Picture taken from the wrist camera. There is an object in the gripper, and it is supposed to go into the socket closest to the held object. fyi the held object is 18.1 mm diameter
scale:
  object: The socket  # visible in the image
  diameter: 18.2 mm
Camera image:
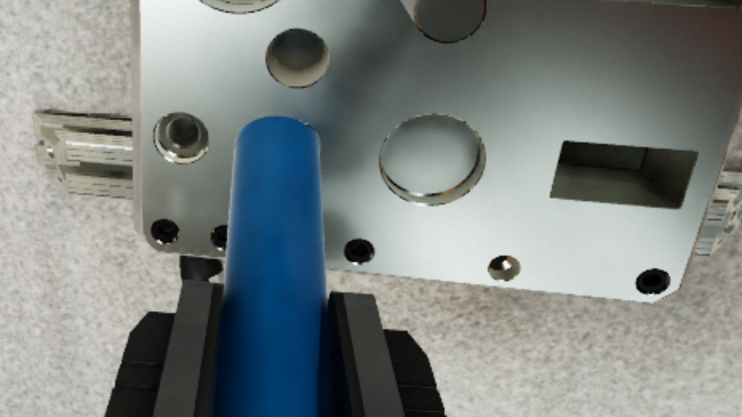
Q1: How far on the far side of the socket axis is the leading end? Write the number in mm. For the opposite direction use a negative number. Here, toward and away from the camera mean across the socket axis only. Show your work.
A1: Leading end at [276, 143], socket at [297, 58]
Gap along the axis ≈ 59.8 mm
Pushed straight in, it lands at [286, 57]
Its miss has a component of 0.1 px nearer to the camera
Scale that way ≈ 3.12 px/mm
Offset = 0.1 / 3.12 = 0.0 mm
Final answer: 0.0
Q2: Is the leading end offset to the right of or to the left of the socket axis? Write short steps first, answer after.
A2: Leading end at [276, 143], socket at [297, 58]
Gap along the axis ≈ 59.8 mm
Pushed straight in, it lands at [286, 57]
Its miss has a component of 10.9 px to the left
Scale that way ≈ 3.31 px/mm
Offset = 10.9 / 3.31 = 3.3 mm
Final answer: Left
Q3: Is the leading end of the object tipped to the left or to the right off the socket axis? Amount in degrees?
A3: 4 degrees left
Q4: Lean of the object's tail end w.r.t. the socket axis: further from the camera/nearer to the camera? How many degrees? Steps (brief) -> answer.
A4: If it were straight, the object would be seen about 26° from end-on
It's seen about 47° from end-on
Its tail end leans 47 - 26 = 21° further from the camera, so its leading end points nearer to the camera
Final answer: 21 degrees further
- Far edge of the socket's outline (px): [294, 87]
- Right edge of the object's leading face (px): [318, 146]
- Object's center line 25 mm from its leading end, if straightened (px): [269, 204]
